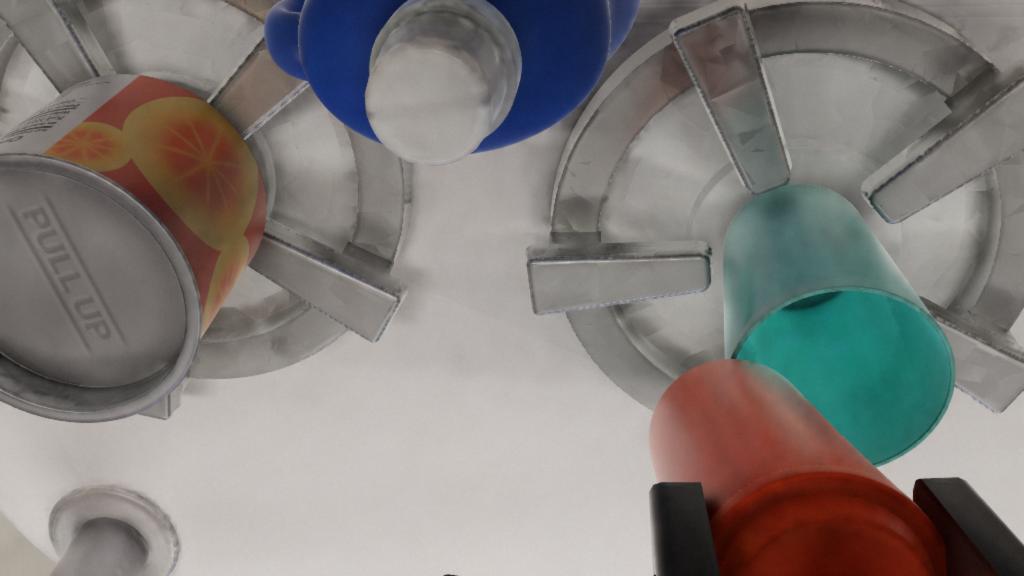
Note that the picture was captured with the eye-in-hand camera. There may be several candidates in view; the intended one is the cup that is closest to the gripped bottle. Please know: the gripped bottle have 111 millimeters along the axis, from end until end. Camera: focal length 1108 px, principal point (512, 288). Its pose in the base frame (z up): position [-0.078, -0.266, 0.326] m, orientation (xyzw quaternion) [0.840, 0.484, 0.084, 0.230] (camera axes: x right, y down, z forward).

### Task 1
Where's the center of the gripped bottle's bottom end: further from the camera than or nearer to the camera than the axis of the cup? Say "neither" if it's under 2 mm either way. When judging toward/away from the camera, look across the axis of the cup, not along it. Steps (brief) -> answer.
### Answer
Leading end at (730, 439), cup at (838, 385)
Gap along the axis ≈ 9.3 mm
Pushed straight in, it lands at (726, 414)
Its miss has a component of 5.9 px further from the camera
Scale that way ≈ 3.87 px/mm
Offset = 5.9 / 3.87 = 1.5 mm
=> neither
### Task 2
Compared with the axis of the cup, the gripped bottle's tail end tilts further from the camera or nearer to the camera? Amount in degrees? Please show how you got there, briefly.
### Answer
If it were straight, the gripped bottle would be seen about 36° from end-on
It's seen about 16° from end-on
Its tail end leans 36 - 16 = 20° nearer to the camera, so its leading end points further from the camera
=> nearer, 20 degrees
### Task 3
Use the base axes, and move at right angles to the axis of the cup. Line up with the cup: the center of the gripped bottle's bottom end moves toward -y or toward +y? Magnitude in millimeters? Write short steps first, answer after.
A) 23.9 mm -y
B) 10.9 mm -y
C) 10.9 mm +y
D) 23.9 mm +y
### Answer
Move to the right ≈ 24.3 mm, along [0.24, 0.97, 0.00]
Move further from the camera ≈ -1.5 mm, along [0.97, -0.24, 0.00]
y: 24.3 × 0.97 + -1.5 × -0.24 = 23.9 mm
=> D
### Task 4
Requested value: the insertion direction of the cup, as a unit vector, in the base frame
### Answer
[0.00, 0.00, -1.00]
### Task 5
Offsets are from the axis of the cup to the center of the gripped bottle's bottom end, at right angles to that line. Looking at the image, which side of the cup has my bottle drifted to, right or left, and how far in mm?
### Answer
Left, 24.3 mm
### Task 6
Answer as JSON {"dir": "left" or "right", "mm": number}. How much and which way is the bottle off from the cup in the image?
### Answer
{"dir": "left", "mm": 24.3}
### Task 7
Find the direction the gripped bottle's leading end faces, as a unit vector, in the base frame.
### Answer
[0.30, -0.22, -0.93]
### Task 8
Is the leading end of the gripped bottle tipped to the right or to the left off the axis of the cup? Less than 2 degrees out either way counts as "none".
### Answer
left
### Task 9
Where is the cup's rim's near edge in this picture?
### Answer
(819, 293)
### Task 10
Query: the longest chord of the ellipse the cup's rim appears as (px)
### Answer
221 px
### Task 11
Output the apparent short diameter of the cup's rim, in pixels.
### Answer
177 px
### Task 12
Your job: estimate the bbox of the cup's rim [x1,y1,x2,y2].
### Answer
[731, 291, 950, 471]
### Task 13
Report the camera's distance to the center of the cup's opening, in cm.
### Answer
24.7 cm
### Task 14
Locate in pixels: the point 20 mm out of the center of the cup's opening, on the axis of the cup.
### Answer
(856, 440)
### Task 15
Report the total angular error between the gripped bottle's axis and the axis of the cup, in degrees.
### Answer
22 degrees
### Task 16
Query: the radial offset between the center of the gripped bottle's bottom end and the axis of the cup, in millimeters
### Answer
24.4 mm
